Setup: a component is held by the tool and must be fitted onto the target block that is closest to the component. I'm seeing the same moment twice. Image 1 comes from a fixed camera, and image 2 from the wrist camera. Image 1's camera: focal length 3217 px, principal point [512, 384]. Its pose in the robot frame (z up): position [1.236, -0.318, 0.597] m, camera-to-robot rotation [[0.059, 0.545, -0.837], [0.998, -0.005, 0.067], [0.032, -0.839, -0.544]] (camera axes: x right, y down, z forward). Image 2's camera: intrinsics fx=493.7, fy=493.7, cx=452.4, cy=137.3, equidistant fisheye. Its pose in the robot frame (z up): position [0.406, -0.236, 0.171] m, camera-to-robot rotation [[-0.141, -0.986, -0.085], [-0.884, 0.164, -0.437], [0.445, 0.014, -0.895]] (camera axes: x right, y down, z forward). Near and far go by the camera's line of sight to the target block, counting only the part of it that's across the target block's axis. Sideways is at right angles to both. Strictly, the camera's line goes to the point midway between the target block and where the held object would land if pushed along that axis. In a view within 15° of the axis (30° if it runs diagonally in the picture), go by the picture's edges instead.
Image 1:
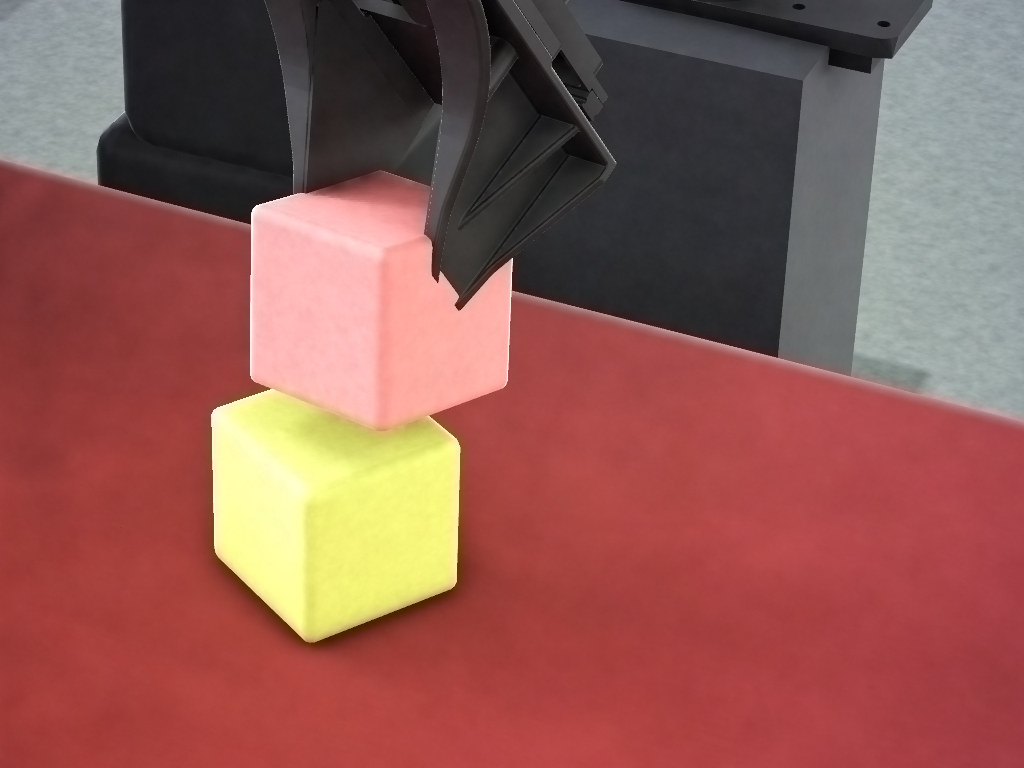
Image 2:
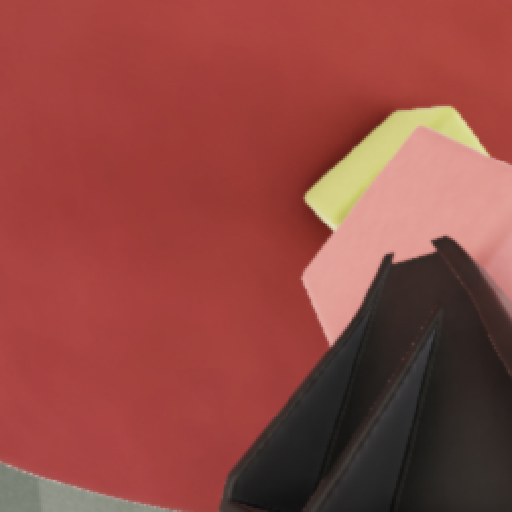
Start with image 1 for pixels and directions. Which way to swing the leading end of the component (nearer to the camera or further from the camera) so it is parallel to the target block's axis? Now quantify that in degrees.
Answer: 11° further

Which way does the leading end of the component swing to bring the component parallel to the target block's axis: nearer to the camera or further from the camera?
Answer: further

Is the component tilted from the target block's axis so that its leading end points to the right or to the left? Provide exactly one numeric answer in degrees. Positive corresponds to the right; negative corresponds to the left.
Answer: -1

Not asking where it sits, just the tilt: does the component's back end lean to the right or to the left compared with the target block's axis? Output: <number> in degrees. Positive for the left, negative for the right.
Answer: -1

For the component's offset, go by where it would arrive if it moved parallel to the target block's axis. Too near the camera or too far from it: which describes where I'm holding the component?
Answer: Too far from it.

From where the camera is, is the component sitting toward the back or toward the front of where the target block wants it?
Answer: back

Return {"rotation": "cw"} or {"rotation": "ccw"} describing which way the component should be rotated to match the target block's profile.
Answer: {"rotation": "cw"}

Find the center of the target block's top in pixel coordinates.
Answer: [334, 423]

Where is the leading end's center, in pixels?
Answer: [378, 385]

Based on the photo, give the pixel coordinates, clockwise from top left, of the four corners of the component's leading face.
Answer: [248, 382], [375, 339], [508, 389], [381, 435]

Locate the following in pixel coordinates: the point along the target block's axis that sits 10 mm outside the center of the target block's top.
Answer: [334, 398]

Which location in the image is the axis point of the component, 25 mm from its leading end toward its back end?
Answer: [380, 313]

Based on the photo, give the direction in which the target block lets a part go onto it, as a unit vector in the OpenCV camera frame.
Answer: [-0.03, 0.84, 0.54]

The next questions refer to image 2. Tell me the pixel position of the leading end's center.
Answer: [426, 247]

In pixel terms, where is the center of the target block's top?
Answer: [447, 221]

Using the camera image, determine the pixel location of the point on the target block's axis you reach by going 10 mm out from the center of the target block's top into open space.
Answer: [460, 226]

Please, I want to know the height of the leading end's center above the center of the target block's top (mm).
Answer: 12.3

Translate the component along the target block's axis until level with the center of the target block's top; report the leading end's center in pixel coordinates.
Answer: [412, 240]

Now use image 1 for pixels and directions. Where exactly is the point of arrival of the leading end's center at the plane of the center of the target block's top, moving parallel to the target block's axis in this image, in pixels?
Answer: [378, 417]

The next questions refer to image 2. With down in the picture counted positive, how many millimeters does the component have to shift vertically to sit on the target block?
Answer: -11.4 mm

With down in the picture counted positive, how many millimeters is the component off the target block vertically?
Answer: 11.4 mm
